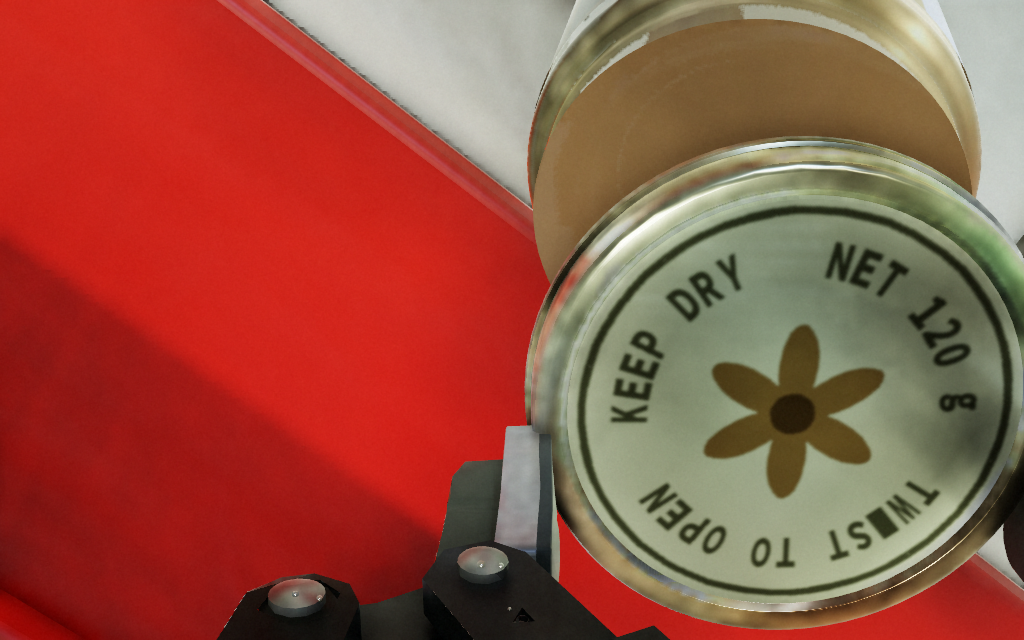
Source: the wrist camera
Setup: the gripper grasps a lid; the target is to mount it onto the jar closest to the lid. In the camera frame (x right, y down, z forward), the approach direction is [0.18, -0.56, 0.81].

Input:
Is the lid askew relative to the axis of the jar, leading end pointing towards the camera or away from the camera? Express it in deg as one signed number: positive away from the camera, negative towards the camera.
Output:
12.7

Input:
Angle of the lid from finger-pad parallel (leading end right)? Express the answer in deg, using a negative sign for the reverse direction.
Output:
0.0

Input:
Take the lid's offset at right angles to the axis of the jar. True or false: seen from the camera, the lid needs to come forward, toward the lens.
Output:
True

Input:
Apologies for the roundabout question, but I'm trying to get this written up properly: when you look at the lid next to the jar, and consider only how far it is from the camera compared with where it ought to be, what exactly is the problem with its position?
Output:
It's too far from the camera

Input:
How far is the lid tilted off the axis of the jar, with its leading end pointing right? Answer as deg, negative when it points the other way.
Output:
-10.1

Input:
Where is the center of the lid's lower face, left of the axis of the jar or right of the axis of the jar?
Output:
right

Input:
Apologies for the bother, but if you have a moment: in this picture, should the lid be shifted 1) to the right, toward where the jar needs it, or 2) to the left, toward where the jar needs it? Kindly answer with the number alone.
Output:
2
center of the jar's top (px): [743, 227]
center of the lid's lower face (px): [780, 389]
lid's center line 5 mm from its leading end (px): [787, 404]
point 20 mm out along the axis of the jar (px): [742, 297]
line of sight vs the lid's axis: 27.2°
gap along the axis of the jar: 24.3 mm
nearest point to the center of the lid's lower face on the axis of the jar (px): [741, 314]
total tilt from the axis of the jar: 16.2°
